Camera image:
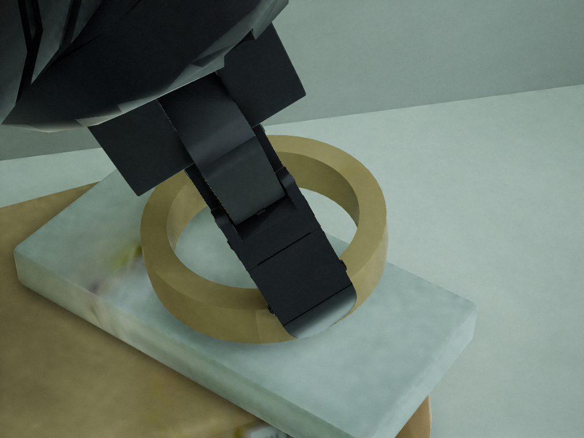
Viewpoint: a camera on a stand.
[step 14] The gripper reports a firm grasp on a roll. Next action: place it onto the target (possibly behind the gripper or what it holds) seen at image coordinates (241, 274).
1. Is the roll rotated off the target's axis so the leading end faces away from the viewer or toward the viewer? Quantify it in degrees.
3° away

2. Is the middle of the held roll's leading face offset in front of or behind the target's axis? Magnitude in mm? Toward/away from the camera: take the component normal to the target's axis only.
12.7 mm in front

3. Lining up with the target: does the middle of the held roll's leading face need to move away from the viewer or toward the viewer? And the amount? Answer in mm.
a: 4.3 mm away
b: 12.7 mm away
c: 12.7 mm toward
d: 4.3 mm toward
b

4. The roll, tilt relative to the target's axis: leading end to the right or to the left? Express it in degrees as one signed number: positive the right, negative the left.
6
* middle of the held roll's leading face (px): (267,250)
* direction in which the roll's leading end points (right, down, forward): [0.07, 0.71, 0.70]
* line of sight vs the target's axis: 46°
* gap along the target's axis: 25.6 mm
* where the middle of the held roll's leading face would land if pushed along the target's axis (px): (266,295)
